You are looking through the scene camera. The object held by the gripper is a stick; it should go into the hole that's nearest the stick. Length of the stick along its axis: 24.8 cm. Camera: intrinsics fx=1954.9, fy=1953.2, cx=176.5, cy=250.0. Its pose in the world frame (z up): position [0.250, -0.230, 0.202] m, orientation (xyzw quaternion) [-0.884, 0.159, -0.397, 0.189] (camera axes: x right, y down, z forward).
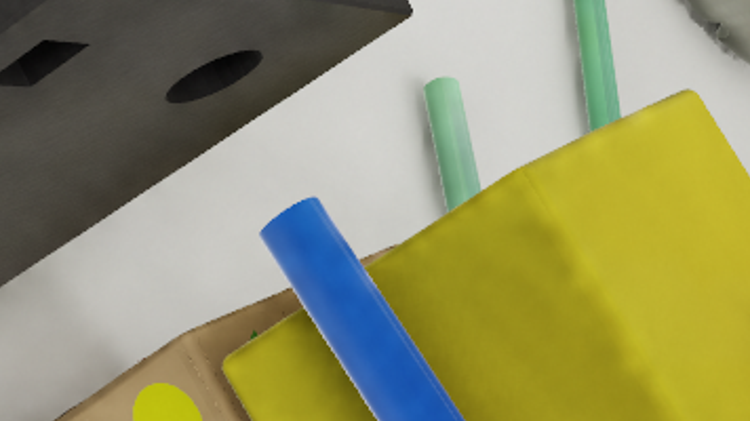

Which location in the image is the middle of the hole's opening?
(214, 77)
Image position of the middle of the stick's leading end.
(287, 215)
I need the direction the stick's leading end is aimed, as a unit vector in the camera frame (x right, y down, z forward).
[-0.51, -0.81, 0.29]
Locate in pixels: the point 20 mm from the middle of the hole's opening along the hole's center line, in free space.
(293, 234)
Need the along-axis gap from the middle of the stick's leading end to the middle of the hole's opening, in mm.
18
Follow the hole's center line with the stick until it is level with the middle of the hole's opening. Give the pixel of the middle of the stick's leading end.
(213, 68)
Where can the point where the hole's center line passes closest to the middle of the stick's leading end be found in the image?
(287, 222)
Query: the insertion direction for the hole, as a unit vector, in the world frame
[0.00, 1.00, 0.00]
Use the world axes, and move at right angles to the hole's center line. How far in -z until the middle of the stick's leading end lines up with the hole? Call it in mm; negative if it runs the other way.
2
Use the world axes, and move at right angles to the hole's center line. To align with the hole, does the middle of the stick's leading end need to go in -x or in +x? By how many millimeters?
2 mm +x
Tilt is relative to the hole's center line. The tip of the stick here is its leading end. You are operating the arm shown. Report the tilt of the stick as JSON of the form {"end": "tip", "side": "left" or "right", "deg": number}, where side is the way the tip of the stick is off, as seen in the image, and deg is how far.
{"end": "tip", "side": "left", "deg": 6}
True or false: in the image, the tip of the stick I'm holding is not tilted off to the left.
False
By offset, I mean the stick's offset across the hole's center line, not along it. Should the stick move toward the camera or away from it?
away
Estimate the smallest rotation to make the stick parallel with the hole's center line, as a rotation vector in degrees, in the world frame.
[8, 0, 0]
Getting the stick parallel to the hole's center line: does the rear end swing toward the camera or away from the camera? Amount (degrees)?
5° away
